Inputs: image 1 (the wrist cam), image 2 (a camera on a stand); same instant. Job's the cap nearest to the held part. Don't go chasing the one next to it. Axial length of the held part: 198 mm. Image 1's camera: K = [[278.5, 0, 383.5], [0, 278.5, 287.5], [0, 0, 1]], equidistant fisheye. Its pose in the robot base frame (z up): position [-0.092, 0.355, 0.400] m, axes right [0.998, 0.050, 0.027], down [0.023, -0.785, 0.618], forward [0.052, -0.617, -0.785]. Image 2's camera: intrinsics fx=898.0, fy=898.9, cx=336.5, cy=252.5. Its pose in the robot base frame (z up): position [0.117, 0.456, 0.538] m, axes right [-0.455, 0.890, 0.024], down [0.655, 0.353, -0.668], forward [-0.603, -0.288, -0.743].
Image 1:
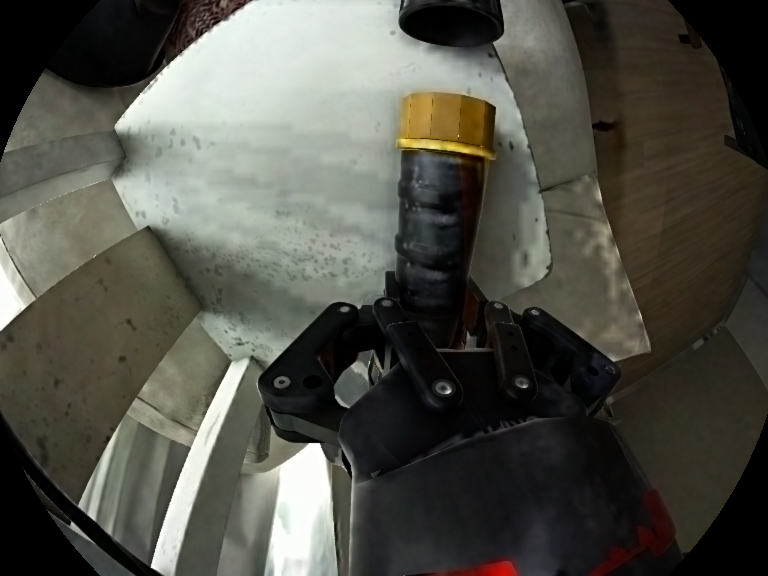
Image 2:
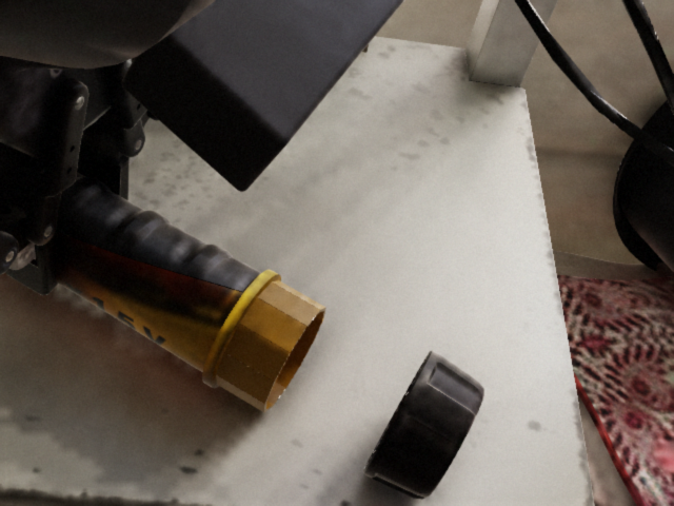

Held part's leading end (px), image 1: [449, 103]
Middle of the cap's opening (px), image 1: [451, 28]
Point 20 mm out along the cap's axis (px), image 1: [450, 61]
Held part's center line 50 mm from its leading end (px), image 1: [441, 198]
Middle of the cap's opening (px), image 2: [396, 410]
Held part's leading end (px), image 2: [295, 359]
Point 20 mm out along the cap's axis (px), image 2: [350, 383]
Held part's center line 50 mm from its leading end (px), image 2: [185, 295]
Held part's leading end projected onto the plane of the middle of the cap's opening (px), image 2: [393, 416]
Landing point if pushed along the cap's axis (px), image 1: [451, 30]

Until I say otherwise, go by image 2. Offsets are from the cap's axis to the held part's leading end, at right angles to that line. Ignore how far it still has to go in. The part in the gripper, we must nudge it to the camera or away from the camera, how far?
To the camera, 2.0 mm.

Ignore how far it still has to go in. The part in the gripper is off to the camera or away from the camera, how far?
Away from the camera, 2.0 mm.
